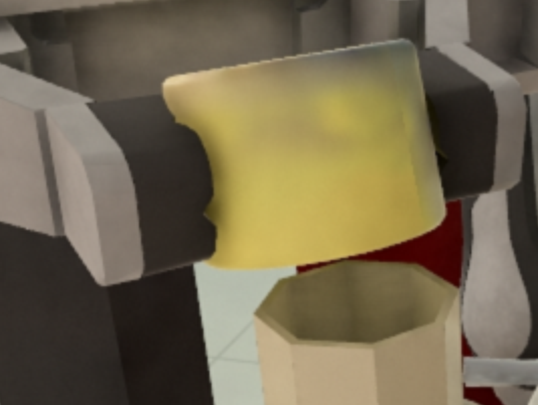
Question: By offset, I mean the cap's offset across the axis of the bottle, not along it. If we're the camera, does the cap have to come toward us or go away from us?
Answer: toward us
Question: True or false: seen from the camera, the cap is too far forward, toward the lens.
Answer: False
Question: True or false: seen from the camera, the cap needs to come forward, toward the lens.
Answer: True
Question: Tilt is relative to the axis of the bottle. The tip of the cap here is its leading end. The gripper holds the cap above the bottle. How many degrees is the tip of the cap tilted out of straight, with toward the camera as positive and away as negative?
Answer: +14°
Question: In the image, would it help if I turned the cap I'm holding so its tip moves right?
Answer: No
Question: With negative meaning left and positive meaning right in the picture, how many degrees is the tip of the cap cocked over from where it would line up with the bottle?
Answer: 6°
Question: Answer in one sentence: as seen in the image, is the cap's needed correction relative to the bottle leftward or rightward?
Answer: Its needed correction is rightward.
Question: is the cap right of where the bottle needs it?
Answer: no
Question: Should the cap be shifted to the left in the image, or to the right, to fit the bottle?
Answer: It should be shifted to the right.
